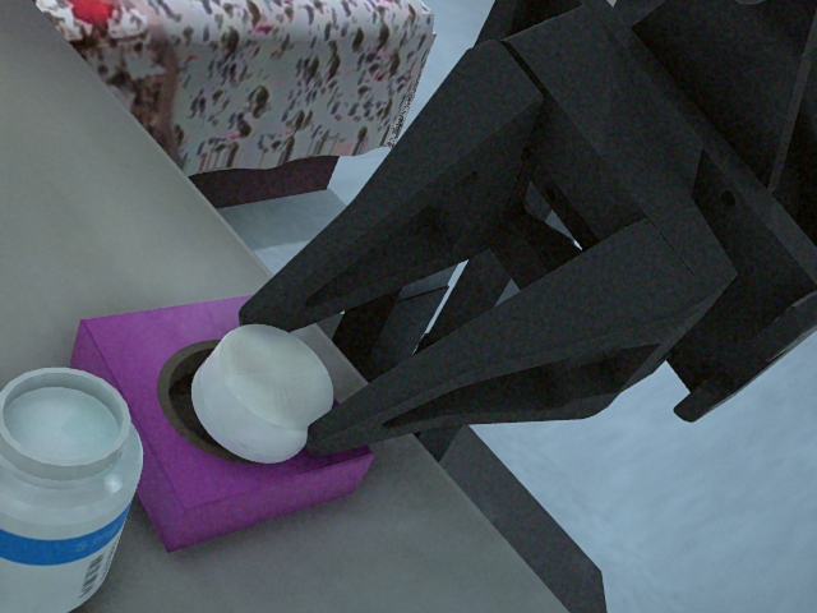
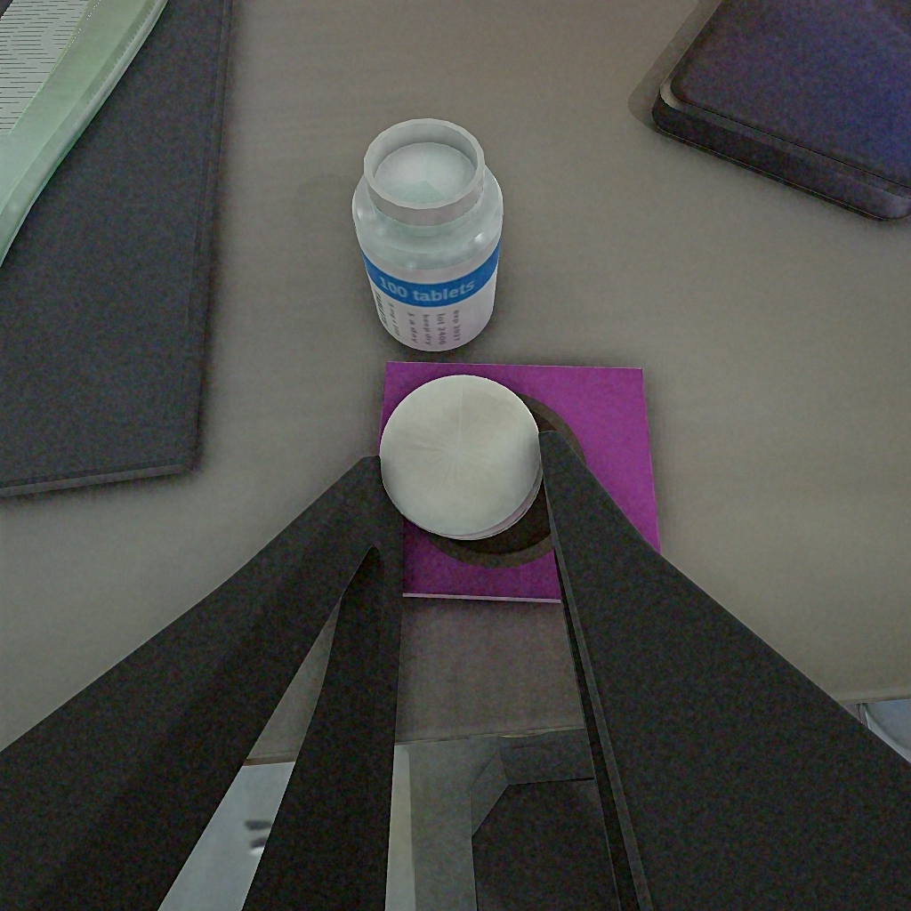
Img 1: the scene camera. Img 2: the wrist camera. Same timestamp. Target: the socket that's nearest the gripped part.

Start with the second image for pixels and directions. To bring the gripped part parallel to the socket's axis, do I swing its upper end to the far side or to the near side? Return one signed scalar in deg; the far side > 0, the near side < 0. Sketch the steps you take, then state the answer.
Lower end at (467, 464)
10 mm back along its center line: (459, 454)
If it were straight, that would be at (468, 446)
The difference has a component of 8.9 px to the near side
At about 5.7 px/mm, that's 8.9 / 5.7 = 1.6 mm
Its upper end leans asin(1.6 / 10) = 9° that way, so its lower end points to the far side
=> 9
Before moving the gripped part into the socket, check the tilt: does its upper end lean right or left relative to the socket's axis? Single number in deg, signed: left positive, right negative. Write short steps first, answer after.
Lower end at (467, 464)
10 mm back along its center line: (459, 454)
If it were straight, that would be at (468, 446)
The difference has a component of 8.1 px left
At about 6.05 px/mm, that's 8.1 / 6.05 = 1.3 mm
Its upper end leans asin(1.3 / 10) = 7° that way, so its lower end points right
=> 7
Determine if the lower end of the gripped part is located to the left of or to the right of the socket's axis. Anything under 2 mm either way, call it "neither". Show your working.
Lower end at (467, 464), socket at (494, 473)
Gap along the axis ≈ 2.9 mm
Pushed straight in, it lands at (467, 469)
Its miss has a component of 26.6 px left
Scale that way ≈ 5.26 px/mm
Offset = 26.6 / 5.26 = 5.1 mm
=> left
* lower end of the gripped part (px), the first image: (251, 407)
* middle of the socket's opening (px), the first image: (239, 398)
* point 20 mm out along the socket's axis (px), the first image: (265, 333)
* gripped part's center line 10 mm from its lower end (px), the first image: (274, 379)
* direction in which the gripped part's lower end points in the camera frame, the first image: [-0.55, 0.62, 0.56]
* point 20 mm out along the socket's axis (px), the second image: (502, 434)
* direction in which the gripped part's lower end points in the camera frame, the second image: [0.17, 0.19, 0.97]
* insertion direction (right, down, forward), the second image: [0.02, 0.33, 0.94]
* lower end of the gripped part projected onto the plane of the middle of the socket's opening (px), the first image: (248, 416)
